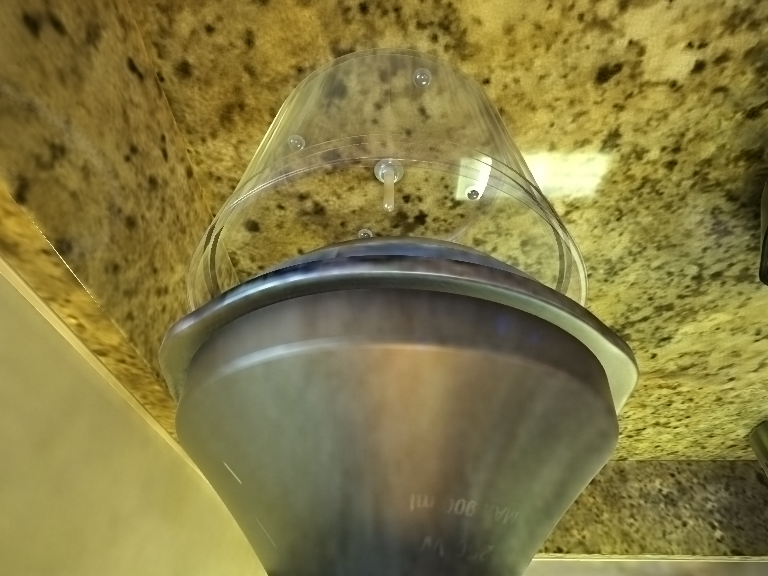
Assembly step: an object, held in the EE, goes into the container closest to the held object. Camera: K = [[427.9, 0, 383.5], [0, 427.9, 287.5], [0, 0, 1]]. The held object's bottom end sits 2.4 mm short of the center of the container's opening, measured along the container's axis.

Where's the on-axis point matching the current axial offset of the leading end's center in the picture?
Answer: x=386, y=333

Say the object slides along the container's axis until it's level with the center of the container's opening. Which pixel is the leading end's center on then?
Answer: x=395, y=337

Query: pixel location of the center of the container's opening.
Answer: x=386, y=327

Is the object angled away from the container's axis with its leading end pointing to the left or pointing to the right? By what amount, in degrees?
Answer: Right, 1°

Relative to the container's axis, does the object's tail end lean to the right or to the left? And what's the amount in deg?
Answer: Left, 1°

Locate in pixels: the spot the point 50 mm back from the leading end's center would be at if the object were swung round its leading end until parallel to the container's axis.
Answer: x=396, y=488

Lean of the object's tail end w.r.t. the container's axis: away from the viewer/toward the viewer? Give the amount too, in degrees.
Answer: 0°

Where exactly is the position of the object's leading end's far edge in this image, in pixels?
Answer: x=394, y=409

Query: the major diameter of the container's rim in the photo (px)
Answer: 382 px

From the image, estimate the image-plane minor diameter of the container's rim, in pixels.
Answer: 243 px

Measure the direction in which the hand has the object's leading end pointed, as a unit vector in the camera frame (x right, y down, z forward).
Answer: [0.03, -0.75, 0.66]

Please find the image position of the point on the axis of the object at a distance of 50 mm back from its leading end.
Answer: x=393, y=488

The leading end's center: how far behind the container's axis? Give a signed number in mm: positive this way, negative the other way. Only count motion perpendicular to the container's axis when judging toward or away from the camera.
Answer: +6

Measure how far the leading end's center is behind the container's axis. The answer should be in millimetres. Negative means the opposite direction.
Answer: +6

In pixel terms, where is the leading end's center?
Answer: x=395, y=343

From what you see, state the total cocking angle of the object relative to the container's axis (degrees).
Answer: 1°
